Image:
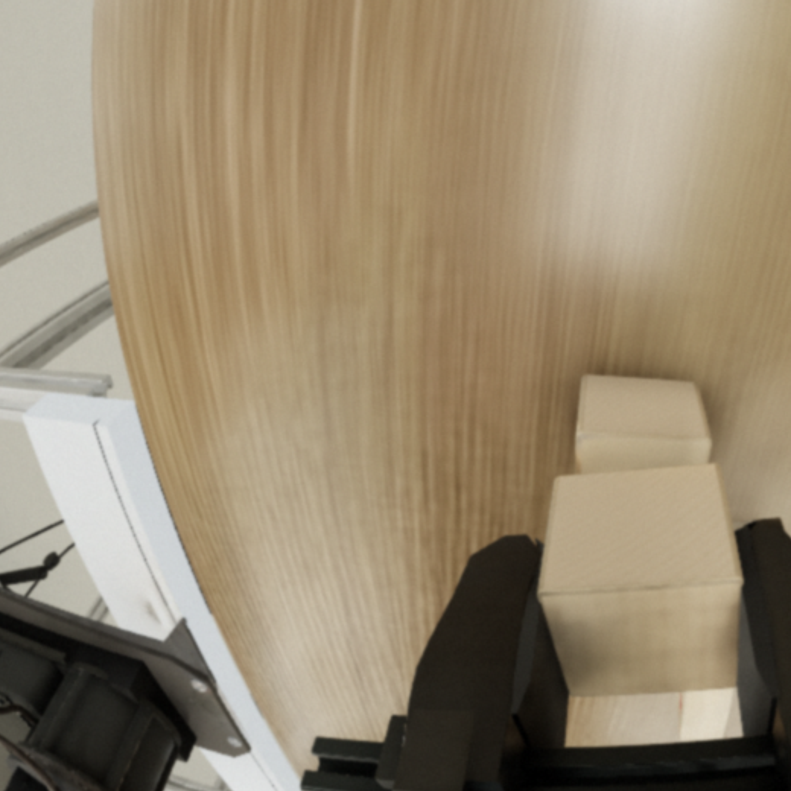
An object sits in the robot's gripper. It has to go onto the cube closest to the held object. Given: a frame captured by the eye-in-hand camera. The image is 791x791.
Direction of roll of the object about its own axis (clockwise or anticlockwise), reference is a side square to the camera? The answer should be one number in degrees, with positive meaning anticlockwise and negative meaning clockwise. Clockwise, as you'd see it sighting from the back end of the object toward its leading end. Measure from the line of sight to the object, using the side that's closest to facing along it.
3
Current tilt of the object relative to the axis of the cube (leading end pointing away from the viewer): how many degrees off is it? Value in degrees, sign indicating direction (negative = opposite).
0
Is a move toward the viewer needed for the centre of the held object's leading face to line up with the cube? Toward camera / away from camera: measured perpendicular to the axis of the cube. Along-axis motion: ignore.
no
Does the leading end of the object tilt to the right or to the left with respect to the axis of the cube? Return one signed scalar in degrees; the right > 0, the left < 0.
1
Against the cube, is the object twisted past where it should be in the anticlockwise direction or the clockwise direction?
anticlockwise
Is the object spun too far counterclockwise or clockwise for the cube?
Counterclockwise
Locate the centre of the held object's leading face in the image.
(644, 529)
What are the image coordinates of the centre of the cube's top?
(640, 488)
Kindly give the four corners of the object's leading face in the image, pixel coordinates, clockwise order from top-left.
(554, 474), (721, 460), (722, 575), (578, 586)
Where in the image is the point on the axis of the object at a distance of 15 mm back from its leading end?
(646, 584)
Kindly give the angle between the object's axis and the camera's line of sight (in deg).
42
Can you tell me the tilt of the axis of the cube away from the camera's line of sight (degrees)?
38
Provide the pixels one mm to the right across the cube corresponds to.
4.2
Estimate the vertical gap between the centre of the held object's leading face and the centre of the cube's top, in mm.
25.2
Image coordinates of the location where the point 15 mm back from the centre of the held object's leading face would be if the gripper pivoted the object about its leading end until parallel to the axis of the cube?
(647, 584)
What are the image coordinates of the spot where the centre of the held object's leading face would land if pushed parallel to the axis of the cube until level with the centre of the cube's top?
(639, 456)
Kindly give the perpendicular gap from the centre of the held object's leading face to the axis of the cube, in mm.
9.2
